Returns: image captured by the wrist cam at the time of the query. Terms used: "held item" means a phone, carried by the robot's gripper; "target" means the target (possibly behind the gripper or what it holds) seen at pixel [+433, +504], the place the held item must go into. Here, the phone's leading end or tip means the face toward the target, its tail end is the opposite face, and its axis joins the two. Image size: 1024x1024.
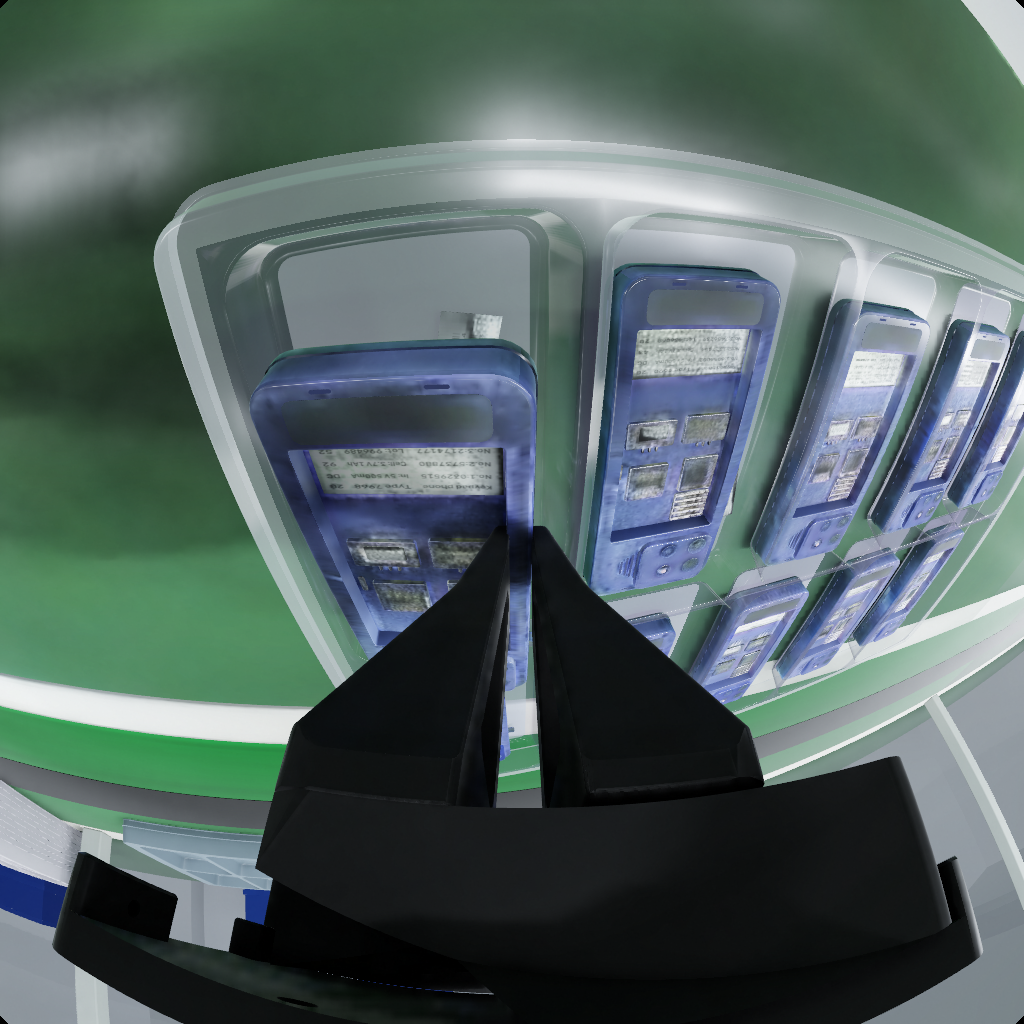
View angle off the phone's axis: 52.9 deg
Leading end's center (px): [436, 551]
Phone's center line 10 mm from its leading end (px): [432, 581]
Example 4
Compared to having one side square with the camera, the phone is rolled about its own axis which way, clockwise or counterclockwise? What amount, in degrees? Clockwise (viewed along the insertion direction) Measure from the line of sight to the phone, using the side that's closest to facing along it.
Counterclockwise, 12.4 deg
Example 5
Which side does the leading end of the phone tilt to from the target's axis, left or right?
Right
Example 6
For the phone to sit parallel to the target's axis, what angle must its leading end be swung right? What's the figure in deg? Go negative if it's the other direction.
-12.4
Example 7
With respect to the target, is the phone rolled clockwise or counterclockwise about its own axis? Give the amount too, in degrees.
Counterclockwise, 0.2 deg
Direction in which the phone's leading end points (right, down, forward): [0.02, -0.74, 0.68]
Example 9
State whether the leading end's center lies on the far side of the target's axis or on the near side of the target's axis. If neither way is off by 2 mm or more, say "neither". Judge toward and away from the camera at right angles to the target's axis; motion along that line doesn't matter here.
Far side
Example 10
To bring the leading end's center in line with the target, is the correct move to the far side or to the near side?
Near side
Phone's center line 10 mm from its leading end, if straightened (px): [440, 578]
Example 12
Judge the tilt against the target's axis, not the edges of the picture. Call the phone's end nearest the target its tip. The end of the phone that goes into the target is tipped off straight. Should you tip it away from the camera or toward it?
away
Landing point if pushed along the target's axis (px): [432, 518]
